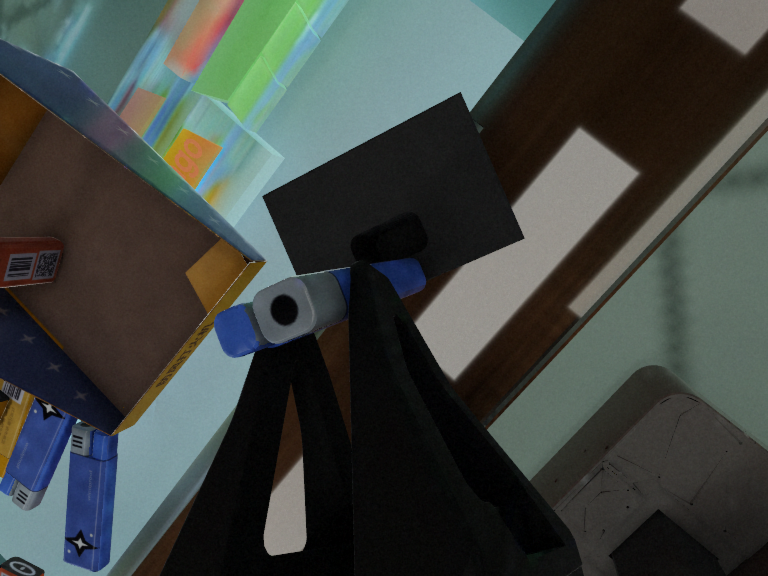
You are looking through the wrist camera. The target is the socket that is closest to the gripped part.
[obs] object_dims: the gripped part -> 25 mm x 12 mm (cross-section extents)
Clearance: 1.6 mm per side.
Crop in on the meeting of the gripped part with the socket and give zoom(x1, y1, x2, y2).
zoom(210, 140, 470, 400)
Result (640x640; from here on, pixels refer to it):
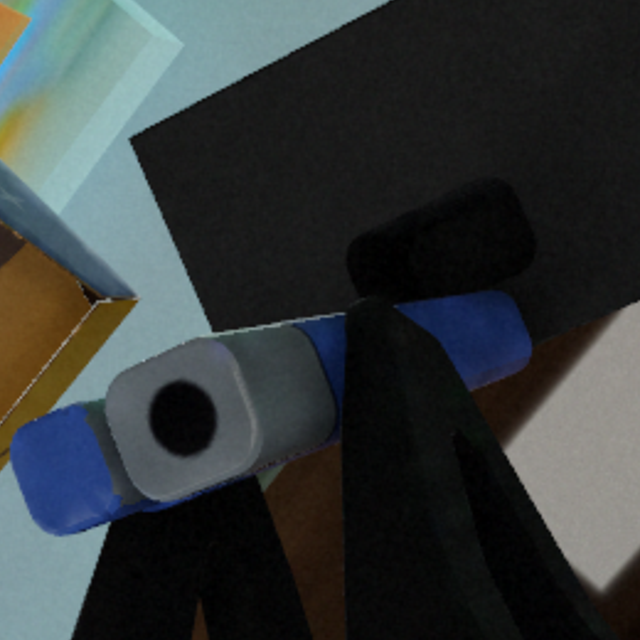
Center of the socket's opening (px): (439, 253)
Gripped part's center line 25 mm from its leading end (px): (379, 373)
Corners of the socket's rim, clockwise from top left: (336, 245), (504, 166), (545, 261), (376, 337)
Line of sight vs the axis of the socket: 13.8°
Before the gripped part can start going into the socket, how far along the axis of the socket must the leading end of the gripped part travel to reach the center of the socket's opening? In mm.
Can't tell exactly when looking along the axis: about 9 to 29 mm. A side view would settle it.
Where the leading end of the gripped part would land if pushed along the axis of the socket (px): (463, 347)
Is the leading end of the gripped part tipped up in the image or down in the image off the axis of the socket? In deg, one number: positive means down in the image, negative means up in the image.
0.2
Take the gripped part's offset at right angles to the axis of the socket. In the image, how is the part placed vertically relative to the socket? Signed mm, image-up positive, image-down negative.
-14.0 mm
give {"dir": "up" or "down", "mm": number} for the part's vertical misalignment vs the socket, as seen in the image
{"dir": "down", "mm": 14.0}
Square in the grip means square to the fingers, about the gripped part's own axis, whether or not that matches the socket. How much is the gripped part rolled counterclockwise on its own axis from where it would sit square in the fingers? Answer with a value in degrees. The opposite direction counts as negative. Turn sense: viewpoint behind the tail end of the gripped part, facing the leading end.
-0.9
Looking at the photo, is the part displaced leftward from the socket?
No
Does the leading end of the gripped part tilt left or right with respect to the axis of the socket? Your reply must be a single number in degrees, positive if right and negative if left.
5.4
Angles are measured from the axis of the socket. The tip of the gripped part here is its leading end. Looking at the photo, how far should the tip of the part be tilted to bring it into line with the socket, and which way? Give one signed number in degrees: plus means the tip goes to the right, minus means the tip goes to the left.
-5.4°
